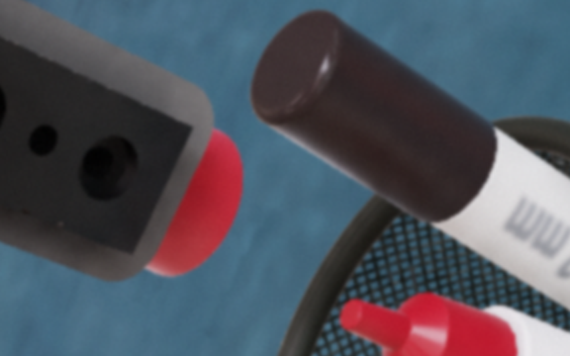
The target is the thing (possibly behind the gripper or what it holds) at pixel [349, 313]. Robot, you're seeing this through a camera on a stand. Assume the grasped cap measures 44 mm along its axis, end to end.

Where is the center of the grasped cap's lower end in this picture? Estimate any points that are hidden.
(189, 202)
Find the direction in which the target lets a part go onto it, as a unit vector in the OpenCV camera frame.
[0.71, 0.32, 0.63]
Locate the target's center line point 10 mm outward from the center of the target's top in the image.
(284, 288)
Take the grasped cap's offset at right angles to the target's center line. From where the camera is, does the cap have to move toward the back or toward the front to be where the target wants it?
back
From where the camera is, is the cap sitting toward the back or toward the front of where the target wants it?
front
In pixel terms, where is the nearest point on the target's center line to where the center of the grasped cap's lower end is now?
(162, 240)
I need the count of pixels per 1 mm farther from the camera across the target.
4.6
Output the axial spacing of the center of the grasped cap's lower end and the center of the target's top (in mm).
27.7
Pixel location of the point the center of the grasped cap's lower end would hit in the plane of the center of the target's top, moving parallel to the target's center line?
(375, 278)
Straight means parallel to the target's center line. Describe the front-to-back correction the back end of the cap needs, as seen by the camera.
Leaning away from the camera
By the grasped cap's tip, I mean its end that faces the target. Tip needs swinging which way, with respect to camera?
Toward the camera.
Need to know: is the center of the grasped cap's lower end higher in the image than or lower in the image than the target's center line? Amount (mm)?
5.2 mm higher
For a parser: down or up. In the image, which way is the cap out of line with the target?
up
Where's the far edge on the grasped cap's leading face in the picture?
(145, 185)
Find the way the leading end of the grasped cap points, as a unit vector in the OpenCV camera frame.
[0.61, 0.30, 0.73]
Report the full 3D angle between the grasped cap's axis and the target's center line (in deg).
8.4
